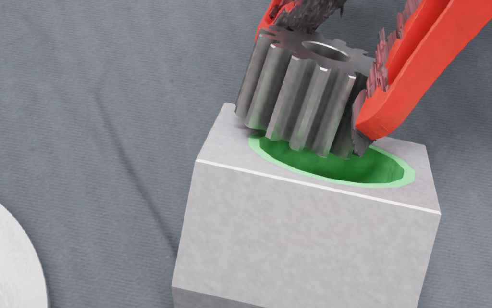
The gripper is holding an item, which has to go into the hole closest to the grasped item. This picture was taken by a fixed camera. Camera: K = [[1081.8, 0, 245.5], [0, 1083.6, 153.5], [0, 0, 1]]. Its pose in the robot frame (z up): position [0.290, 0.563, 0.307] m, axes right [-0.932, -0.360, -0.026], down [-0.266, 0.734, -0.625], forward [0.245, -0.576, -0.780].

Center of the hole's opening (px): [331, 156]
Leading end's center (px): [299, 128]
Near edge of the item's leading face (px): [293, 150]
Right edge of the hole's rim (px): [404, 172]
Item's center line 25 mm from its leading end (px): [325, 53]
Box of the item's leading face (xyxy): [234, 99, 364, 159]
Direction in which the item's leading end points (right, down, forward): [-0.30, 0.89, 0.34]
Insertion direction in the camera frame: [-0.19, 0.94, 0.29]
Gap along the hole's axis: 3.1 mm
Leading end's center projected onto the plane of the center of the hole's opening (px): [297, 138]

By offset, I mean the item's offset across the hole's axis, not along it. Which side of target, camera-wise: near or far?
Far.

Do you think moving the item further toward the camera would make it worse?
No

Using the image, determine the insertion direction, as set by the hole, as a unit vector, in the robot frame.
[0.00, 0.59, -0.81]

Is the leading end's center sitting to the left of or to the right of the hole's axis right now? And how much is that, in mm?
Left, 11.2 mm

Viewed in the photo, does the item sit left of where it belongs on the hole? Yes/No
Yes

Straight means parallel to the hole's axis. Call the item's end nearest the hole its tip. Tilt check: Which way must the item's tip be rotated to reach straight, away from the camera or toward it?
The tip must be rotated 3° toward the camera.

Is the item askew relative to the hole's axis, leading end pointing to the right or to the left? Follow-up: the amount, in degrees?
Left, 7°
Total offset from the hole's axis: 15.9 mm
